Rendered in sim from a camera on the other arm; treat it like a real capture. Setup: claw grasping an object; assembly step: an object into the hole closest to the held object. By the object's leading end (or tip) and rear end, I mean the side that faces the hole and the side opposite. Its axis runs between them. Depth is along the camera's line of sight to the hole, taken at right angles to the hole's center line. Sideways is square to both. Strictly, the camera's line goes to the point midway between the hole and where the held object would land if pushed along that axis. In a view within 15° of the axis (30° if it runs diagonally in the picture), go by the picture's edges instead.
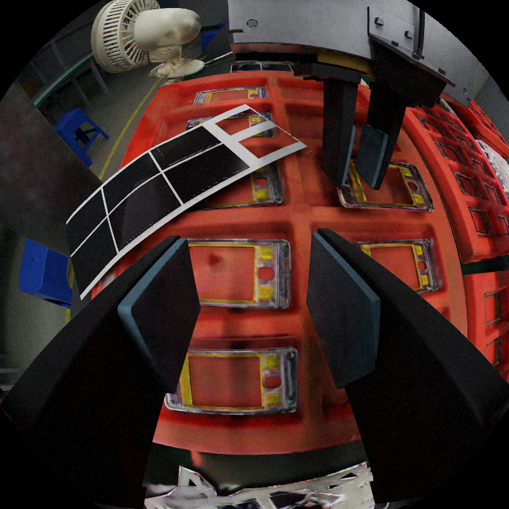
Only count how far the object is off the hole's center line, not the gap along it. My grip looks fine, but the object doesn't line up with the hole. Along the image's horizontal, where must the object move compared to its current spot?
To the left of it.

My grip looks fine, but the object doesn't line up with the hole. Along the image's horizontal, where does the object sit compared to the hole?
To the right of it.

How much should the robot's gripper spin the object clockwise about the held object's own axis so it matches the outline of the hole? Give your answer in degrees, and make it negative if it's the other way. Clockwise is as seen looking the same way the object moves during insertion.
+0.1

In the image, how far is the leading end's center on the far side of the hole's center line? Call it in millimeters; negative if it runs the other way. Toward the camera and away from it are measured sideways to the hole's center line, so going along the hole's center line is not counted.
-10.2

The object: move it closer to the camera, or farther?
Farther
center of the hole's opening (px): (368, 176)
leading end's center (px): (385, 184)
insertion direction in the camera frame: [0.02, 0.30, 0.96]
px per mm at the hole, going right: 1.1
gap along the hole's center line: 14.8 mm
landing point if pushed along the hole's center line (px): (377, 193)
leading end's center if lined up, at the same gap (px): (376, 166)
